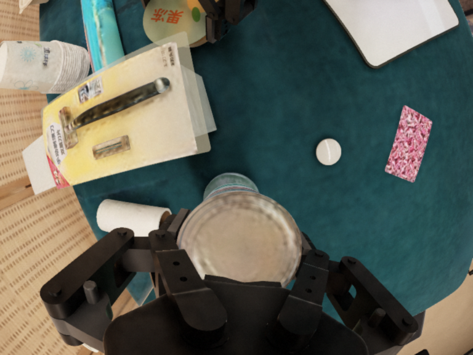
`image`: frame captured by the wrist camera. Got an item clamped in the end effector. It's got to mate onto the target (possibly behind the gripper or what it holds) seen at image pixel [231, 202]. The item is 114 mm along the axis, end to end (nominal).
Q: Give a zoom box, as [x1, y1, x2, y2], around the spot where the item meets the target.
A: [100, 125, 330, 355]
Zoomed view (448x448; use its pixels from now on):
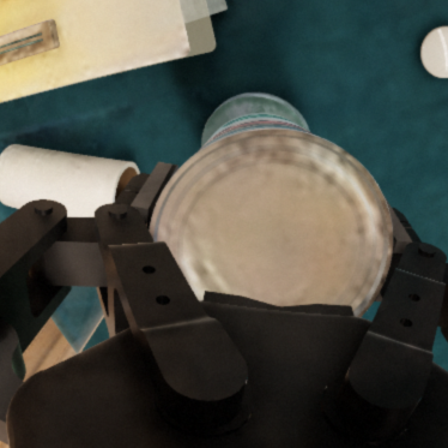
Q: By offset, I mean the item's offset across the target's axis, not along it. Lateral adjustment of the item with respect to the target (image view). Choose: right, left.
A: Left
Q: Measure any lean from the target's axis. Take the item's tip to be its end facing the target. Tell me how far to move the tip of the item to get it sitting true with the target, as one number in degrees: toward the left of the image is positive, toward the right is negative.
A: -4°
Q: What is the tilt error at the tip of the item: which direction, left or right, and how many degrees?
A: Left, 4°
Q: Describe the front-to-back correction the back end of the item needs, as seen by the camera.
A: Leaning away from the camera
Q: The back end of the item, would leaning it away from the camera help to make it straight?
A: Yes
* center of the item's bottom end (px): [260, 174]
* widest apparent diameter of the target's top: 112 px
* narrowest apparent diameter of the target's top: 101 px
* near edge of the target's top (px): [272, 98]
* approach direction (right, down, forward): [0.12, -0.28, 0.95]
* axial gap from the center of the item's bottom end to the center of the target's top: 29.5 mm
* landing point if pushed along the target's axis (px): [267, 152]
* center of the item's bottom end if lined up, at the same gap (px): [247, 172]
